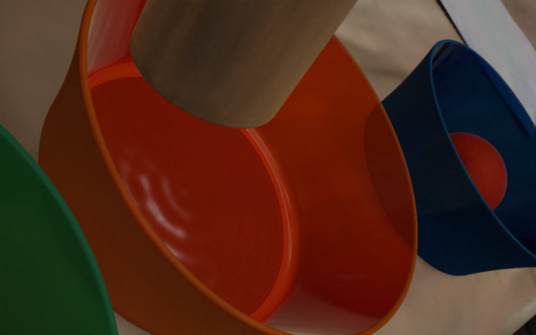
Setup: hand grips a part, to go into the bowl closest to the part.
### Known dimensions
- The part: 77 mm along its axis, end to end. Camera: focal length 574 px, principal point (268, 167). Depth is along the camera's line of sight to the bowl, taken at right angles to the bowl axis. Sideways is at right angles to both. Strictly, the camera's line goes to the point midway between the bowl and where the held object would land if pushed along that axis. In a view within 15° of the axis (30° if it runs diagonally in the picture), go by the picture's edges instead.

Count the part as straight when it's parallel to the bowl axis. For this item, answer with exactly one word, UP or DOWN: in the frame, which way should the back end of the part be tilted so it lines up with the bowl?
DOWN
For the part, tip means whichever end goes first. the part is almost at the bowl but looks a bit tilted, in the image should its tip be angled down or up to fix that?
its tip should be angled up.
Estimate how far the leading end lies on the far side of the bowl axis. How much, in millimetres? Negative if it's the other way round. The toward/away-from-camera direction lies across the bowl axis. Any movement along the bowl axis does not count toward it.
-22.2
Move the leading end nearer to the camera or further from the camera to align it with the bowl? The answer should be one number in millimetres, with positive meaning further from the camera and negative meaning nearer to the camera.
+22.2
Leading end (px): (206, 73)
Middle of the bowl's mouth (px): (283, 126)
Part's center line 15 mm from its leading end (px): (234, 22)
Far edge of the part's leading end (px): (241, 53)
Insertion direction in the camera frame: [-0.66, 0.43, 0.62]
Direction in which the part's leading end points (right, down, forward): [-0.48, 0.67, 0.57]
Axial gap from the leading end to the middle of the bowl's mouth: 6.9 mm
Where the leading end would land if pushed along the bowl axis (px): (189, 88)
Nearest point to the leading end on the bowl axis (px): (301, 114)
